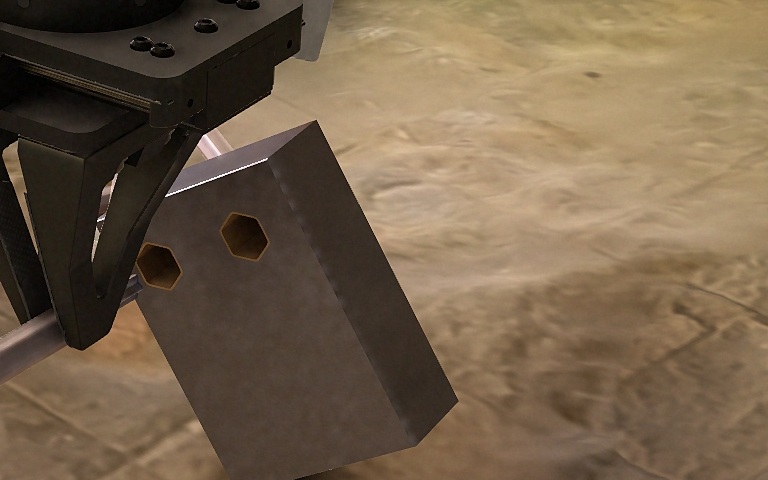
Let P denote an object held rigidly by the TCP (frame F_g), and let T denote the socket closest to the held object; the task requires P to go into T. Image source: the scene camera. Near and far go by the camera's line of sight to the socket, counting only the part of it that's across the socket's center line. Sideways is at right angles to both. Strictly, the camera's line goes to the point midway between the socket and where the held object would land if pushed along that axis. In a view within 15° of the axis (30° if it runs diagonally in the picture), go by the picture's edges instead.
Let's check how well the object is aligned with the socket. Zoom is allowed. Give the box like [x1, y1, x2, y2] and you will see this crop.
[90, 200, 250, 360]
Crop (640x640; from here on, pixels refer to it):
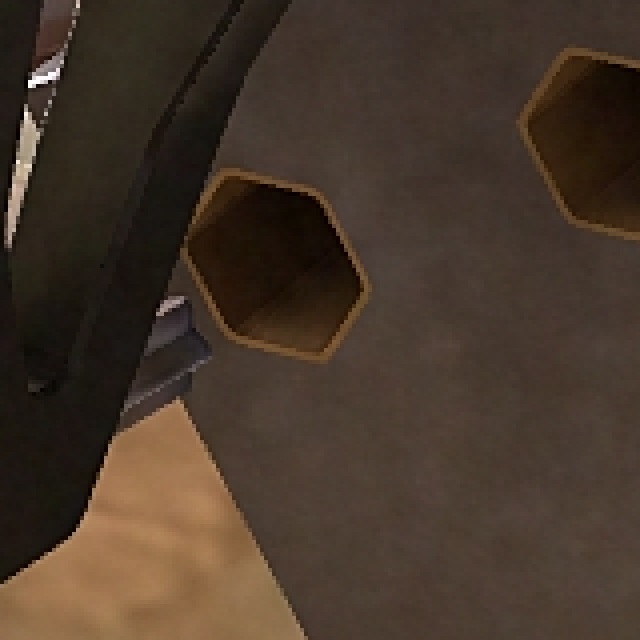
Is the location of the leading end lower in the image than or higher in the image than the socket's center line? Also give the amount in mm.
higher, 1 mm
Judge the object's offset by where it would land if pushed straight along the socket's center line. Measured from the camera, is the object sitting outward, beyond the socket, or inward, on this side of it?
Inward
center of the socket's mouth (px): [273, 265]
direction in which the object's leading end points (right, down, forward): [0.50, -0.32, 0.80]
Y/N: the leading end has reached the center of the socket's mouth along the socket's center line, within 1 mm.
no
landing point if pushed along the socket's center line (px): [329, 206]
